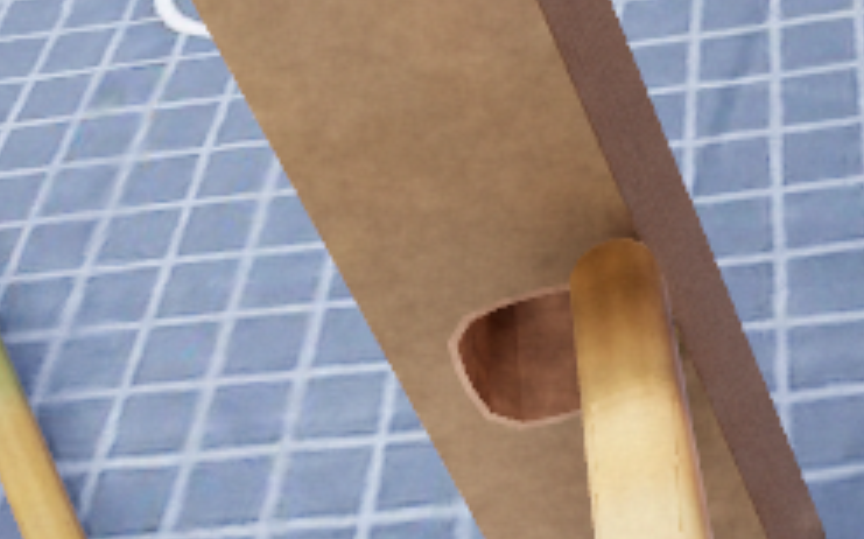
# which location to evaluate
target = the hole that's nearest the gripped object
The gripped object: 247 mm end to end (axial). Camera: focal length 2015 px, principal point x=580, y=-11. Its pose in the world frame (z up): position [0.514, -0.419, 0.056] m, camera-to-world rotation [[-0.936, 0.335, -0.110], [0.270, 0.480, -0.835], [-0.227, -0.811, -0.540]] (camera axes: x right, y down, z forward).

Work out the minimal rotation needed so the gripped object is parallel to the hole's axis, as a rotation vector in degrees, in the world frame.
[-9, 2, -1]

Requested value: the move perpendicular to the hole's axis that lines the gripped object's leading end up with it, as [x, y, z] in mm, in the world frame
[7.6, -1.6, -9.2]

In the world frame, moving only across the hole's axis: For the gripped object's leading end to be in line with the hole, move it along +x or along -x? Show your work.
Move right ≈ -6.3 mm, along [-0.97, 0.20, -0.15]
Move to the far side ≈ 10.2 mm, along [0.14, -0.03, -0.99]
x: -6.3 × -0.97 + 10.2 × 0.14 = 7.5 mm
Answer: +x

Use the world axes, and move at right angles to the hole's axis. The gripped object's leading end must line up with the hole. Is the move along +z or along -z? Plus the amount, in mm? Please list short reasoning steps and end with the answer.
Move right ≈ -6.3 mm, along [-0.97, 0.20, -0.15]
Move to the far side ≈ 10.2 mm, along [0.14, -0.03, -0.99]
z: -6.3 × -0.15 + 10.2 × -0.99 = -9.2 mm
Answer: 9.2 mm -z

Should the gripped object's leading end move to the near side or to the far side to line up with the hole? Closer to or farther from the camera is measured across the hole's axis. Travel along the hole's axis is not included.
Far side

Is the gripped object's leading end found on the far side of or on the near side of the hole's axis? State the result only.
Near side

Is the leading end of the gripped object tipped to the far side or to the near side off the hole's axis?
Far side

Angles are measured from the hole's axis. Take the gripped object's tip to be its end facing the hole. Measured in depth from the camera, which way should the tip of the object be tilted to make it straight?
Toward the camera
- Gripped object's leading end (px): x=616, y=267
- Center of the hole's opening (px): x=544, y=358
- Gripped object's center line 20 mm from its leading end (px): x=638, y=424
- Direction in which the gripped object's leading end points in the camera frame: [-0.06, -0.40, 0.91]
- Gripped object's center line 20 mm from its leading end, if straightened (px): x=642, y=459
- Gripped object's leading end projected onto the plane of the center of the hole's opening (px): x=614, y=251
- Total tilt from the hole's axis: 9°
